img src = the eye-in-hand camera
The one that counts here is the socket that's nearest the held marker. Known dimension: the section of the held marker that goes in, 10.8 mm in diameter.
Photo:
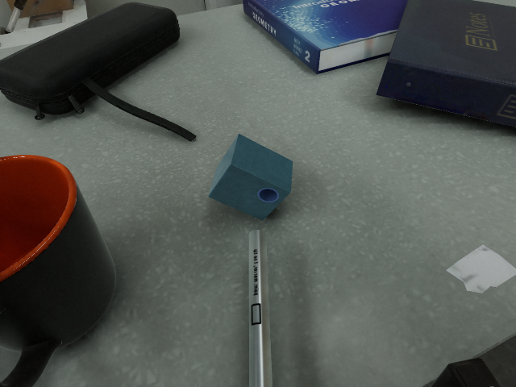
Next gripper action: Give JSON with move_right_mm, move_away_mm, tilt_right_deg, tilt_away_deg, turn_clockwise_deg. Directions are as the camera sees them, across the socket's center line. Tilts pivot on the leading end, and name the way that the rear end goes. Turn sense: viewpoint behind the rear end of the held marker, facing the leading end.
{"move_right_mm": 3.7, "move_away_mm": -0.2, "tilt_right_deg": -8, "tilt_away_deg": 0, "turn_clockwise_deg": 0}
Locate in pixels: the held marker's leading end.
(257,233)
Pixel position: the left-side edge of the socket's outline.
(259,193)
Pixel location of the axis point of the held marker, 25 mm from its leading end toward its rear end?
(258,268)
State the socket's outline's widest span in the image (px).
18 px
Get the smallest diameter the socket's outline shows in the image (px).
12 px
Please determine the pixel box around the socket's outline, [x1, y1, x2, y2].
[259, 188, 277, 201]
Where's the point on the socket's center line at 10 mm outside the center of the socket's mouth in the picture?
(266,206)
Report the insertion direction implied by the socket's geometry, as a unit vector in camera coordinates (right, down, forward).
[0.12, -0.73, 0.67]
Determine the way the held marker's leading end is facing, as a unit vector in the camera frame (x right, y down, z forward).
[-0.02, -0.75, 0.67]
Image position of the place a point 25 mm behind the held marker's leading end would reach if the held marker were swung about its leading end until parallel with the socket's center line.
(252,268)
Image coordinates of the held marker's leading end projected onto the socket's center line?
(263,233)
